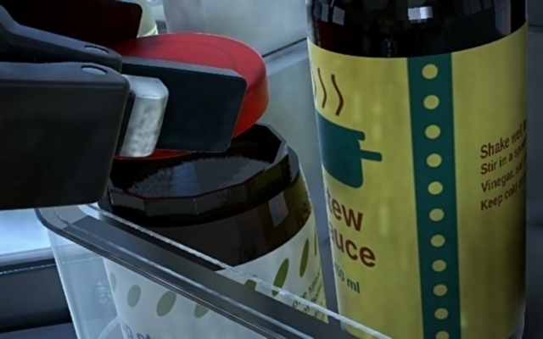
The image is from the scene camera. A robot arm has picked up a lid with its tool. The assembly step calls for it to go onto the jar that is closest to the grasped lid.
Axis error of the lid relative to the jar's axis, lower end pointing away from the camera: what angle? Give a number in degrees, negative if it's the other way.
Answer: 5

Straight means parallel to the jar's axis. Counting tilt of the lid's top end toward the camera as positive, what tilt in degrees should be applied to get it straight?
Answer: -5°

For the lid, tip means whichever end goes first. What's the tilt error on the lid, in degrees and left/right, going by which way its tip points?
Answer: 2° left

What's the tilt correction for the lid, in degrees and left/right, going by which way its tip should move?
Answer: 2° right
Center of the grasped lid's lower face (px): (163, 105)
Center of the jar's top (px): (193, 154)
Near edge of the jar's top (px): (203, 196)
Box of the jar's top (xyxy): [100, 116, 285, 199]
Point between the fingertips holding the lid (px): (192, 70)
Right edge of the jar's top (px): (285, 137)
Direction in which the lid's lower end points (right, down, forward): [0.07, 0.85, 0.52]
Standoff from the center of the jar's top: 17 mm
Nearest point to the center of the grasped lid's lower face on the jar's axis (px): (184, 103)
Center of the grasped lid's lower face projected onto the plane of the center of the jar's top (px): (173, 155)
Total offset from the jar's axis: 7 mm
